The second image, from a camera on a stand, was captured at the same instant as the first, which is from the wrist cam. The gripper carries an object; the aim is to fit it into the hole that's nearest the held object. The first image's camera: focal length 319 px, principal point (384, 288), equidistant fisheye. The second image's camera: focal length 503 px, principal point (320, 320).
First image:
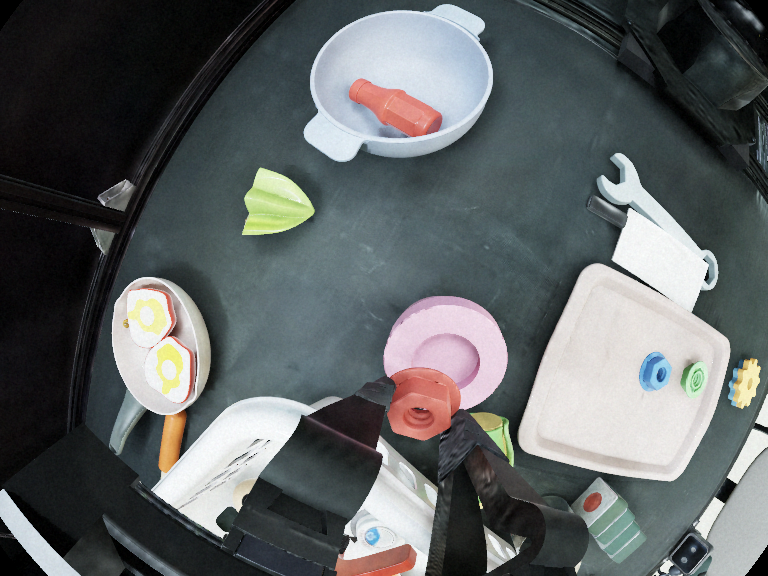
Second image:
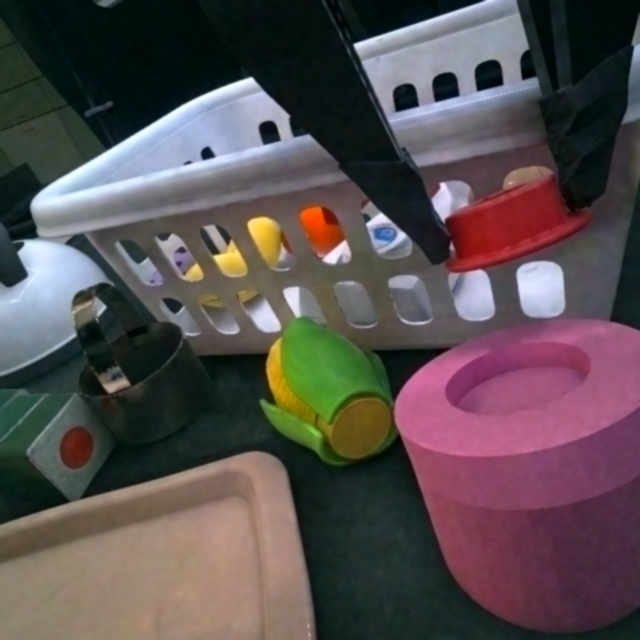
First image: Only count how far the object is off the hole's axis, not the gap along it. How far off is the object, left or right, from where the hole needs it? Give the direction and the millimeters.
11.2 mm left
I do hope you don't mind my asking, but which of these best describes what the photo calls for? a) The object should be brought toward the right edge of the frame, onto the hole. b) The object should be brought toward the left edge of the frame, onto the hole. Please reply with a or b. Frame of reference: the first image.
a
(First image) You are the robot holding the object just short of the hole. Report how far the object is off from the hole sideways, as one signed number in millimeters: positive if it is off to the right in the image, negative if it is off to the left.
-11.2 mm
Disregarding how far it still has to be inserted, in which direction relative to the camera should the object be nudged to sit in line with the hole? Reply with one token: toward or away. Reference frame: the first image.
away
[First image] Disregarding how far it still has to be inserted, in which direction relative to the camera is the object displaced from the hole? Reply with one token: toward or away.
toward
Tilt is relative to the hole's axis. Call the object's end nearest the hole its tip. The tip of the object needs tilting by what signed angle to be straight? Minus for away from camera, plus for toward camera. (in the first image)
-4.8°
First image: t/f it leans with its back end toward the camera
false
